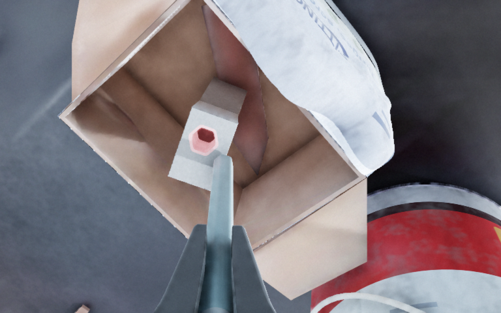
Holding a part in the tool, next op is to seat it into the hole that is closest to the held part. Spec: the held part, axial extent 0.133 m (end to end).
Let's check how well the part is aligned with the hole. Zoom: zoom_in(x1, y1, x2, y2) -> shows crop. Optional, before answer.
zoom_in(180, 100, 290, 210)
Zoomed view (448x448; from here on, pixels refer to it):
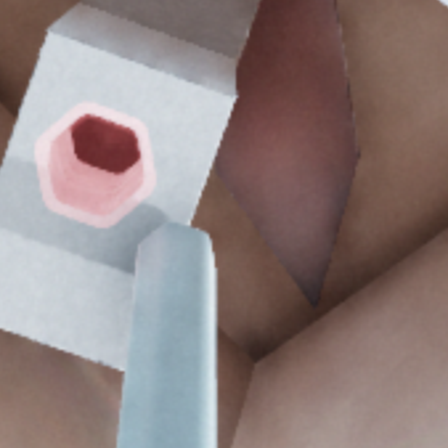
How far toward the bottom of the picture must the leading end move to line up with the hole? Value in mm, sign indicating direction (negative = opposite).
-9.9
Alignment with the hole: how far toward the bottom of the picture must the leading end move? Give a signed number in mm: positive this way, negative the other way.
-9.9
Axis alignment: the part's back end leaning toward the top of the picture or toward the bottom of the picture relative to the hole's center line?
down
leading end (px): (176, 257)
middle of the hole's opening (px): (95, 165)
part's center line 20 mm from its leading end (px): (173, 321)
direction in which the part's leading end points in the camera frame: [-0.03, -0.31, 0.95]
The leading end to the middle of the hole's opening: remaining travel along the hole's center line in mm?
Hard to tell when looking along the axis: probably 0 to 16 mm. A side view would settle it.
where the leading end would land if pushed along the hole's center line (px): (177, 254)
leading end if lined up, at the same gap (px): (94, 167)
